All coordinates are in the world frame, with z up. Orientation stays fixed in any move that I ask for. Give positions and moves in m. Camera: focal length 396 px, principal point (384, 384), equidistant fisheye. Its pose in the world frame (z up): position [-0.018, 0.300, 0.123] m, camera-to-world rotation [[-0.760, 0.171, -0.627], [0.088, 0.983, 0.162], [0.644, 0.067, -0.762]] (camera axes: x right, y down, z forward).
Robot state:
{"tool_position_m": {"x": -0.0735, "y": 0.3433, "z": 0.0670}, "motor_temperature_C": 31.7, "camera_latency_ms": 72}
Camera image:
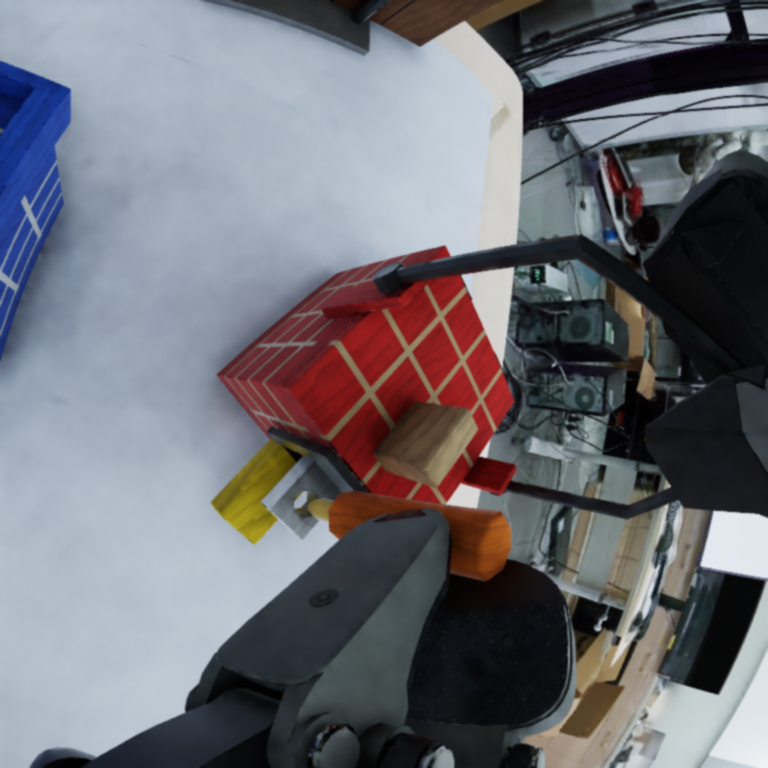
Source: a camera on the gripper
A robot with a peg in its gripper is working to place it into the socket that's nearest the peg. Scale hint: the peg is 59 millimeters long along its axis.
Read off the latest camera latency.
72 ms
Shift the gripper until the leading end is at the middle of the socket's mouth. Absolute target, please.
{"x": -0.0733, "y": 0.3434, "z": 0.0638}
